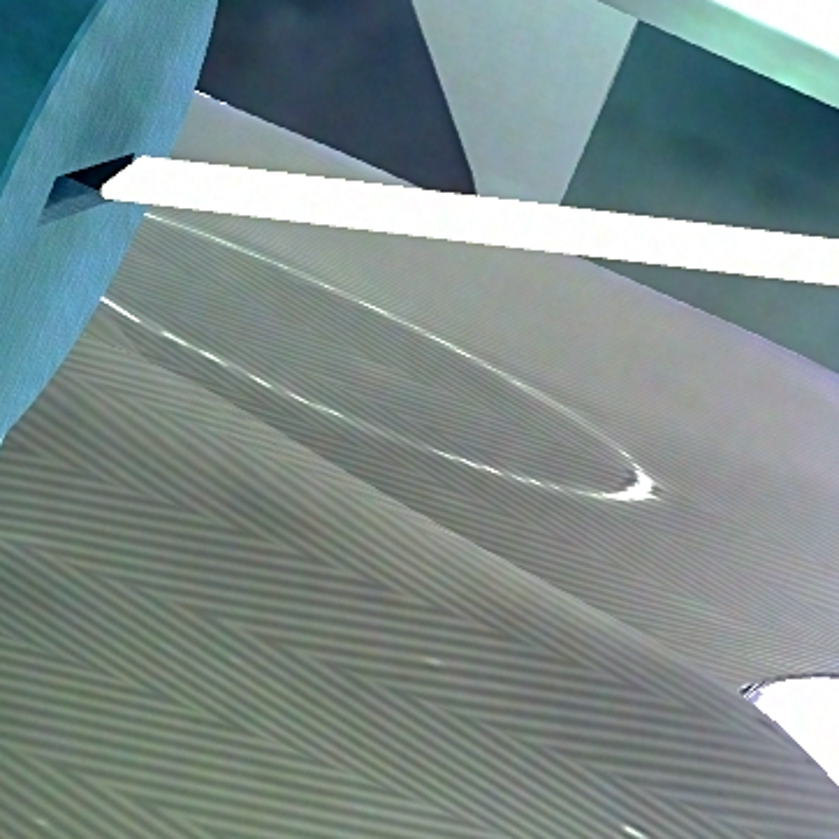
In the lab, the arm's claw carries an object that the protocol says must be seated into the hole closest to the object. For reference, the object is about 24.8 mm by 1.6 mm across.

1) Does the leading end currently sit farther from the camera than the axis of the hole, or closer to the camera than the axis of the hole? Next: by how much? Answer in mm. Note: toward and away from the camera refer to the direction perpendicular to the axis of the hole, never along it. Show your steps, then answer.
Leading end at [120, 176], hole at [87, 188]
Gap along the axis ≈ 3.6 mm
Pushed straight in, it lands at [89, 162]
Its miss has a component of 9.8 px closer to the camera
Scale that way ≈ 2.21 px/mm
Offset = 9.8 / 2.21 = 4.4 mm
=> 4.4 mm closer
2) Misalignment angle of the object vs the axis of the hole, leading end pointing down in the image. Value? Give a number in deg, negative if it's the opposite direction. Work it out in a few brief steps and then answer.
Leading end at [120, 176]
50 mm back along its center line: [594, 232]
If it were straight, that would be at [554, 372]
The difference has a component of 144.8 px up in the image
At about 9.5 px/mm, that's 144.8 / 9.5 = 15.2 mm
Its tail end leans asin(15.2 / 50) = 18° that way, so its leading end points down in the image
=> 18
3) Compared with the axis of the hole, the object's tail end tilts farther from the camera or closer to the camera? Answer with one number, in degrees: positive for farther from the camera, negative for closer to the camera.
4
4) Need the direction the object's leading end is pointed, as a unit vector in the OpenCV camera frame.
[-0.99, -0.12, -0.07]
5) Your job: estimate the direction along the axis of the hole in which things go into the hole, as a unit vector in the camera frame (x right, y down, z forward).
[-0.91, -0.41, 0.02]
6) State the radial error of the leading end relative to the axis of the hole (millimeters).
5.2
